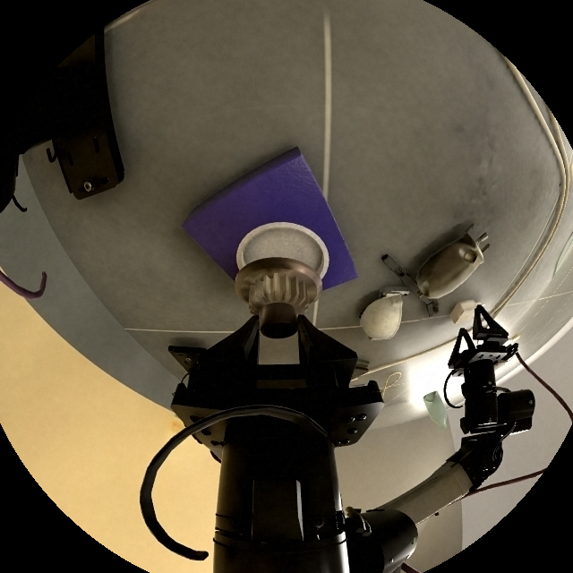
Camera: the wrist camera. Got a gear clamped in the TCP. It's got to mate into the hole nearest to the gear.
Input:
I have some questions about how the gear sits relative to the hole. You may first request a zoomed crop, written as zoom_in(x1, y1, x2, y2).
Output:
zoom_in(210, 200, 370, 360)
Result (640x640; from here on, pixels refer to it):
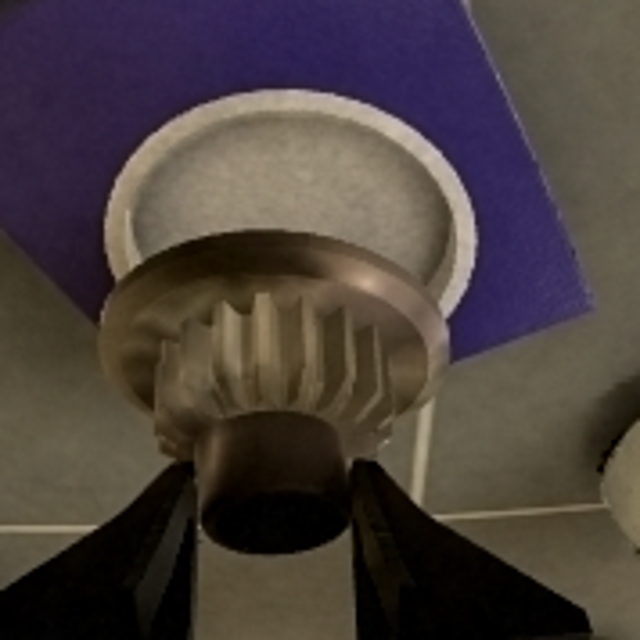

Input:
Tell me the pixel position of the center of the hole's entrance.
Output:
[292, 255]

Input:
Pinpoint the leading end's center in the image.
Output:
[275, 343]

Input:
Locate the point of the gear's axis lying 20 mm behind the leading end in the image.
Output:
[274, 418]

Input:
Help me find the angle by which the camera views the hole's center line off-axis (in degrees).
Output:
40°

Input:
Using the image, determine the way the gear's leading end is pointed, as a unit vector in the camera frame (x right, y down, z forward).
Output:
[-0.01, -0.81, 0.58]

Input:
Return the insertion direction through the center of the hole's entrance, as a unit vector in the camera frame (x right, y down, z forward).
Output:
[-0.02, -0.72, 0.69]

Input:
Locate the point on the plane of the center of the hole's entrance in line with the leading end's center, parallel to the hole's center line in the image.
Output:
[275, 277]

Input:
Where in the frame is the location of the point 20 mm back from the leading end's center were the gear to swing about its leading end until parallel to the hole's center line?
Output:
[275, 411]

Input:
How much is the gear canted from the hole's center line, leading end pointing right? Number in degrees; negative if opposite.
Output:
0

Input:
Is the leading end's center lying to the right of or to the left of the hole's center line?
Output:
left

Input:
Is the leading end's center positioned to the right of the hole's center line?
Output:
no

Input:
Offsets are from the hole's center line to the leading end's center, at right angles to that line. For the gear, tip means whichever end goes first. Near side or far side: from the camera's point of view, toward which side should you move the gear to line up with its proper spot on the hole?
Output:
Near side

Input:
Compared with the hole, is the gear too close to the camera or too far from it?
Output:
Too far

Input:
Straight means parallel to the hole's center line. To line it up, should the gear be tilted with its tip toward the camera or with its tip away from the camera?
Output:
Tilt it 8° with its tip away from the camera.

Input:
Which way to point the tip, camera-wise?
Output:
Away from the camera.
